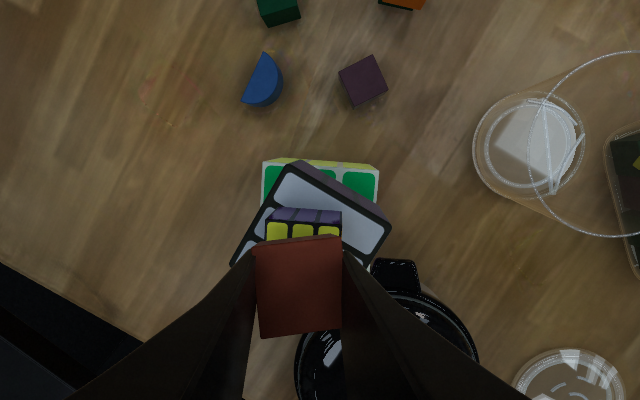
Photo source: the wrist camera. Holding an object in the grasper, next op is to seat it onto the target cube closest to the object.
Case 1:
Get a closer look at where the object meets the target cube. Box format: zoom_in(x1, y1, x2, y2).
zoom_in(180, 170, 370, 360)
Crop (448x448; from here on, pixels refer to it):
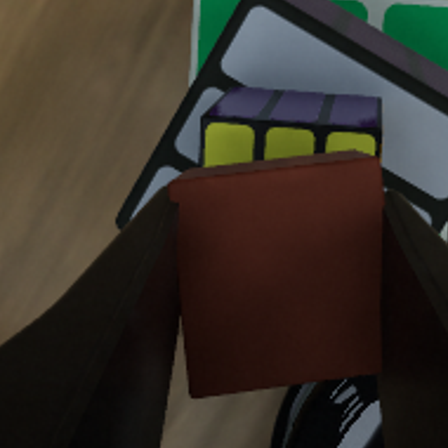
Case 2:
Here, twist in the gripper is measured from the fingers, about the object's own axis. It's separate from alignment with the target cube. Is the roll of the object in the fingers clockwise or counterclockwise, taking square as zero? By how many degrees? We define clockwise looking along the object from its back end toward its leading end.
8.4° counterclockwise
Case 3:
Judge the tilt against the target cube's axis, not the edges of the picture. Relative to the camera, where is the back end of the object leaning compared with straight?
Toward the camera
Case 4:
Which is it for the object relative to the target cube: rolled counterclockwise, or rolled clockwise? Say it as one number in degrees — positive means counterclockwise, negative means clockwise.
10.0
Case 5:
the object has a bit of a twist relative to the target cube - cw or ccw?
ccw
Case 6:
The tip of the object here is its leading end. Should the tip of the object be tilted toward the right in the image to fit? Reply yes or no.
yes
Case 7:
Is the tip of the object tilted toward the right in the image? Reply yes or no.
no
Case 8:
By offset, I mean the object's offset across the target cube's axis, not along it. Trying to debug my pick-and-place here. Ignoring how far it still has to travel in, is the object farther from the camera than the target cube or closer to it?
Farther
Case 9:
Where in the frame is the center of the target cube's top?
x=286, y=210
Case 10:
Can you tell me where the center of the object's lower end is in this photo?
x=281, y=245
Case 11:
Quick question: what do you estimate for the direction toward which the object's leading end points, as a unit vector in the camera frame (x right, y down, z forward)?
[-0.08, 0.06, 1.00]
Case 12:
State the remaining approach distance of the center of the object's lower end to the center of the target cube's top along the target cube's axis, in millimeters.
9 mm
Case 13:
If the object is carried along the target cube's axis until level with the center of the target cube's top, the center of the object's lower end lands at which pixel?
x=287, y=225
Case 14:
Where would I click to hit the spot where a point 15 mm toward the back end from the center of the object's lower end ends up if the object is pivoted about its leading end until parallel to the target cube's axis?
x=268, y=285
